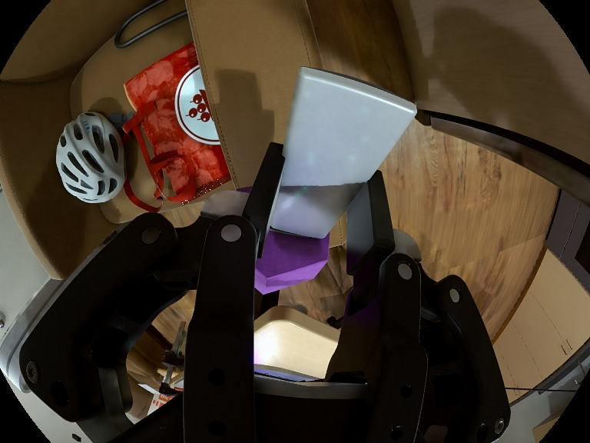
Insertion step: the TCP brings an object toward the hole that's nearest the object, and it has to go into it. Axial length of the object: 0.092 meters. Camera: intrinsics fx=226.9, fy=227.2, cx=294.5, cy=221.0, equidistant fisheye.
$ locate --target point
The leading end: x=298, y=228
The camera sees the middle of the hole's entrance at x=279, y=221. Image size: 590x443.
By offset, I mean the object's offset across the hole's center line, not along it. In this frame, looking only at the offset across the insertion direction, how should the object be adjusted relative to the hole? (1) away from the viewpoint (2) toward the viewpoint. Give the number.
1

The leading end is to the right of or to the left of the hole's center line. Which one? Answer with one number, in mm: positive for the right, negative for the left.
12

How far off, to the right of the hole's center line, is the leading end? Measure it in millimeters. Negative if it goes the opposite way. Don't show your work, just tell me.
12

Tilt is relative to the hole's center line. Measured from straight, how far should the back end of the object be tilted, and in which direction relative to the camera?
9°, away from the camera

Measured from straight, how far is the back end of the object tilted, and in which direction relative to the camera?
9°, toward the camera
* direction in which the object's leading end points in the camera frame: [-0.16, 0.41, 0.90]
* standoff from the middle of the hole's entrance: 1 mm
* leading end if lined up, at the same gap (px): x=279, y=220
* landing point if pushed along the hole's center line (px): x=297, y=229
